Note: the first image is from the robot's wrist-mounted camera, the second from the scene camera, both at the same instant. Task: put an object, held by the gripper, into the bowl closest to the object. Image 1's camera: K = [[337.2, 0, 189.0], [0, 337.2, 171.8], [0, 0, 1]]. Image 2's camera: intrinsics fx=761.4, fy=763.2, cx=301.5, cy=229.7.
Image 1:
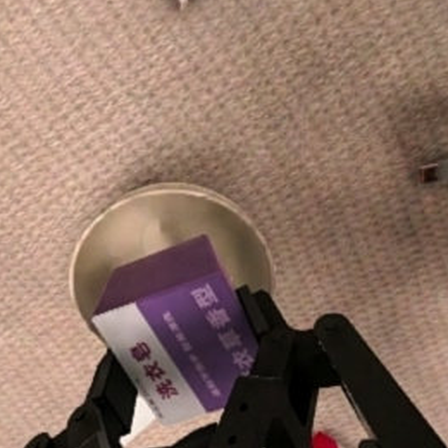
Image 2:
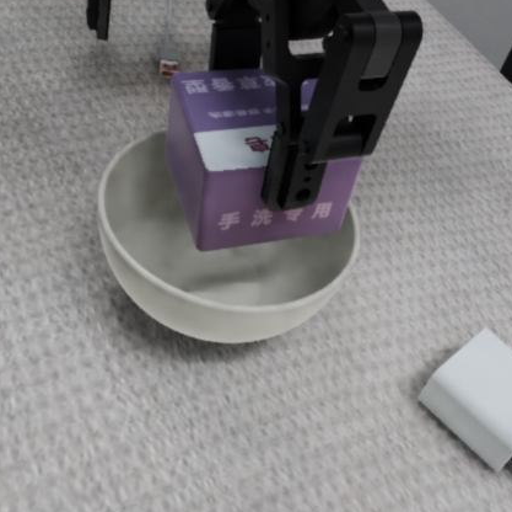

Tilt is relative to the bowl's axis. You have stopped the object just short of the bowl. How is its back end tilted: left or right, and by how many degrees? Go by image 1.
Left, 2°
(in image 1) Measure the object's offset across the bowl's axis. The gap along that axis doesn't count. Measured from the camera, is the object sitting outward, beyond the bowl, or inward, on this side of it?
Outward
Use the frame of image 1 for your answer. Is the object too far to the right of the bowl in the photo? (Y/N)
Y
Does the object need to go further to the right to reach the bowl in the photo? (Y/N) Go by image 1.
N
